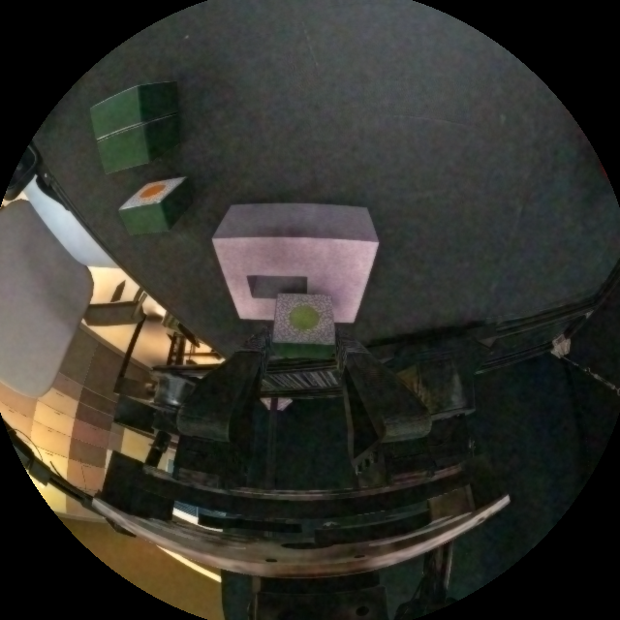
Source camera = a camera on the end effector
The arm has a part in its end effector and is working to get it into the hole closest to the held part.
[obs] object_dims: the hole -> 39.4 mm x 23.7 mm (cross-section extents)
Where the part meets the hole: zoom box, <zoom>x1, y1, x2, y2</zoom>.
<zoom>230, 240, 410, 420</zoom>
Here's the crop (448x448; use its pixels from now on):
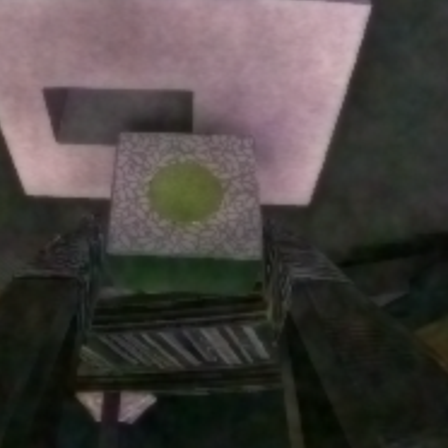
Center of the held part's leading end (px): [185, 155]
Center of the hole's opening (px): [119, 118]
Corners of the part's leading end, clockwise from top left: [117, 129], [254, 134], [246, 178], [122, 174]
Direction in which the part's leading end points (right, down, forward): [0.01, -0.81, 0.58]
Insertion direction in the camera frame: [0.02, -0.81, 0.59]
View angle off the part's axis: 52°
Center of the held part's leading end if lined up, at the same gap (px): [119, 122]
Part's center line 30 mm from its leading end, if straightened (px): [180, 248]
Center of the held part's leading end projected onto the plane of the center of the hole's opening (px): [185, 151]

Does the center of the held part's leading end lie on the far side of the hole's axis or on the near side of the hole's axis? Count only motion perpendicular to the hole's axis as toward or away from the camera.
Far side

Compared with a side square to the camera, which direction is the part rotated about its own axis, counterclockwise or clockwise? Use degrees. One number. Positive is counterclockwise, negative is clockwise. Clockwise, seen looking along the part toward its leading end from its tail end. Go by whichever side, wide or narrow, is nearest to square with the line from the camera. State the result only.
-1
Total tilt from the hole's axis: 1°
